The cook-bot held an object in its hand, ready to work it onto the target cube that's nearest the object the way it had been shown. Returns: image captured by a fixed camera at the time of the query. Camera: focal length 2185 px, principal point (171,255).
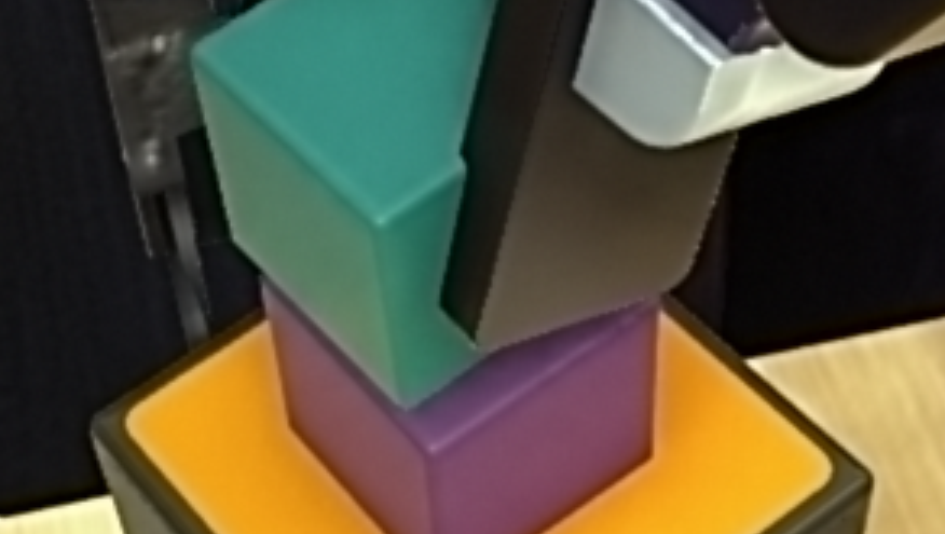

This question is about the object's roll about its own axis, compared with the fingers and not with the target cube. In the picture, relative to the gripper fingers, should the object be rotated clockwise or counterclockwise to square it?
It should be rotated clockwise.
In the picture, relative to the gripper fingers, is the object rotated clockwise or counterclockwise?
It's rotated counterclockwise.
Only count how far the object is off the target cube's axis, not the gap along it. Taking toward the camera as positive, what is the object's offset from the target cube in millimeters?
-3.2 mm
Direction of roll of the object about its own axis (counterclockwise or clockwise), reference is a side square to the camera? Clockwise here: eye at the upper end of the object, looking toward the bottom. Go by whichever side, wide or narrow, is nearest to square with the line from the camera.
Counterclockwise
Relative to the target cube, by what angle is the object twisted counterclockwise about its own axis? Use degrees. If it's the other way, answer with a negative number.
1
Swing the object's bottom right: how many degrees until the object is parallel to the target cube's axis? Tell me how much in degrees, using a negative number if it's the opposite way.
-1
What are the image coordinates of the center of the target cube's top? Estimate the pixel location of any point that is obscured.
(455,283)
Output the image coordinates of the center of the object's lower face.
(429,247)
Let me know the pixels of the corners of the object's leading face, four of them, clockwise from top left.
(229,240), (449,94), (637,254), (406,417)
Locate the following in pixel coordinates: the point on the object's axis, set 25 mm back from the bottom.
(404,50)
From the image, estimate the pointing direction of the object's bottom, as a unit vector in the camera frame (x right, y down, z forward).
[0.17, 0.61, 0.77]
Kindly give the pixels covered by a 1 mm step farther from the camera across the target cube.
9.2
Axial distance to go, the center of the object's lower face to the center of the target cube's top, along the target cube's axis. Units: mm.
1.3 mm
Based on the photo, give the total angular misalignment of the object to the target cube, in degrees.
1°
